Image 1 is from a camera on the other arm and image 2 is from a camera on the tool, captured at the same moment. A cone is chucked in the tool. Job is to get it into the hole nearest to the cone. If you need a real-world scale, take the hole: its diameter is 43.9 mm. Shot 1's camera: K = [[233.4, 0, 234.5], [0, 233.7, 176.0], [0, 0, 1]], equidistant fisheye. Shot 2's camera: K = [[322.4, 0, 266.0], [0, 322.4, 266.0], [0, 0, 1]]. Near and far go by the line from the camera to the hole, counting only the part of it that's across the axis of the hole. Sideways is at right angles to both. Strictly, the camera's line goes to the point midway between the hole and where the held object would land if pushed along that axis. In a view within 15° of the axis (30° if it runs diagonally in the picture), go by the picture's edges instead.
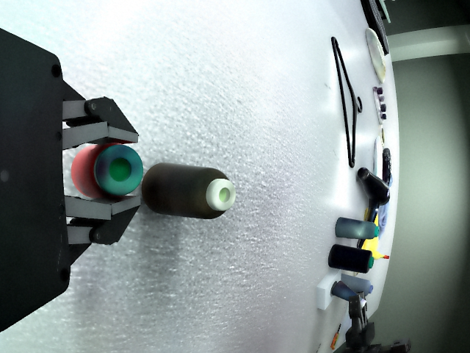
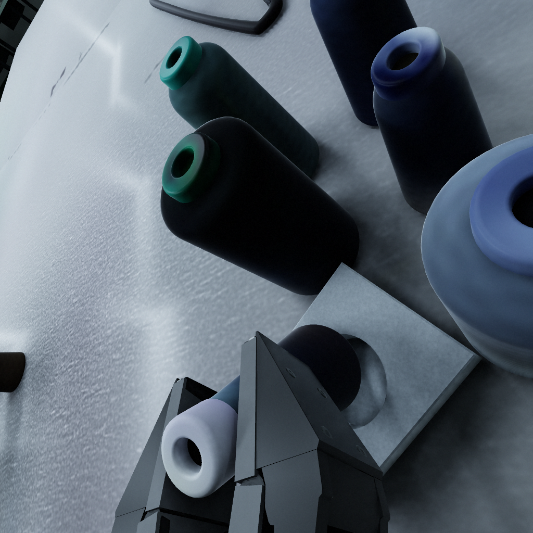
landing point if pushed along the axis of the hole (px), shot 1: x=333, y=286
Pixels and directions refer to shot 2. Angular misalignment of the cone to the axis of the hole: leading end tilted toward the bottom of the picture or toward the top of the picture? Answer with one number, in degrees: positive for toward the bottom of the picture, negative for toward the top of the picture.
-16
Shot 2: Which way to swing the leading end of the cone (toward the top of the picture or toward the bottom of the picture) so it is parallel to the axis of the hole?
down
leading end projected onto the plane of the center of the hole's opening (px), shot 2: x=324, y=368
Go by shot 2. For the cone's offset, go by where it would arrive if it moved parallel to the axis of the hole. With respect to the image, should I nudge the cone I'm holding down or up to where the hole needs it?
down
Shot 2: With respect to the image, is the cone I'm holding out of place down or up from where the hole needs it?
up
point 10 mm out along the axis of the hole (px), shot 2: x=331, y=379
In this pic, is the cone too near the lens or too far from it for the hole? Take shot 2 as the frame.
Too far
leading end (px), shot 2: x=318, y=367
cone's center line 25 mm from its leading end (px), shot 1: x=343, y=291
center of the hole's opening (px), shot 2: x=340, y=379
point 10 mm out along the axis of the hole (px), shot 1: x=337, y=289
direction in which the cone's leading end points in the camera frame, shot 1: [-0.60, -0.29, 0.74]
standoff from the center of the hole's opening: 7.1 mm
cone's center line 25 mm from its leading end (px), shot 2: x=297, y=382
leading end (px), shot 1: x=336, y=287
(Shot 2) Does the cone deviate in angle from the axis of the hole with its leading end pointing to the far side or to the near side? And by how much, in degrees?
7° to the far side
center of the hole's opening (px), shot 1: x=333, y=288
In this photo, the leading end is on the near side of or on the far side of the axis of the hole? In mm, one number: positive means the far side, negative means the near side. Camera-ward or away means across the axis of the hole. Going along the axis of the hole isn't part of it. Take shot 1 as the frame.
-7.9
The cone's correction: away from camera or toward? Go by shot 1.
Away from the camera.
